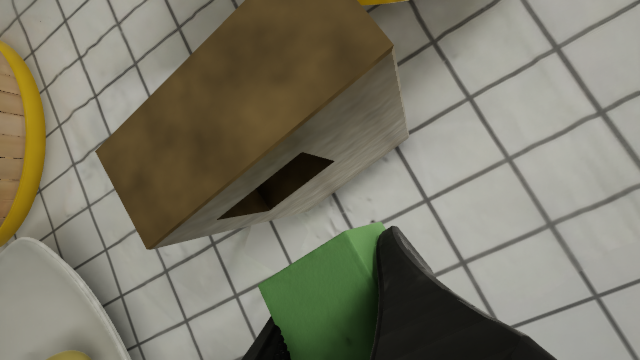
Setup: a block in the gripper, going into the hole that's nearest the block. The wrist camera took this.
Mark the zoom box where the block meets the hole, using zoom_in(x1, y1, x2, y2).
zoom_in(120, 30, 450, 360)
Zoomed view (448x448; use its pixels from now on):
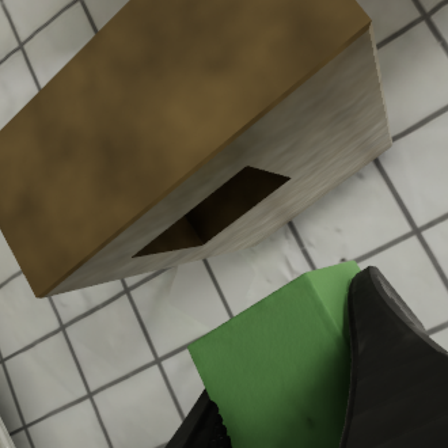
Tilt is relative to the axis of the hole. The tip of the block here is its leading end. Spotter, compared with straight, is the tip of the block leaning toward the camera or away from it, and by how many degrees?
Away from the camera, 5.1°
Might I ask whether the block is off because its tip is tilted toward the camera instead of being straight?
No
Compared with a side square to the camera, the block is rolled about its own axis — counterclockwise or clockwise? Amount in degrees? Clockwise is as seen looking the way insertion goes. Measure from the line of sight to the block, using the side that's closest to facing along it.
counterclockwise, 26.8°
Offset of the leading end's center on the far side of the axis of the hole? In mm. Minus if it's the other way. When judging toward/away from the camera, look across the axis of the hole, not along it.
0
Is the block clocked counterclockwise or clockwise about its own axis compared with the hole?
counterclockwise
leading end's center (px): x=278, y=298
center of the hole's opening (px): x=220, y=213
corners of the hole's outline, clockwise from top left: x=130, y=258, x=247, y=165, x=291, y=178, x=203, y=245
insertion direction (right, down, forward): [-0.55, -0.81, 0.19]
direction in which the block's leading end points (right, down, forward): [-0.47, -0.83, 0.28]
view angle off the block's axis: 85.2°
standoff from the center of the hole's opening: 26 mm
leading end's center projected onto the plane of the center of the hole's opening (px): x=221, y=212
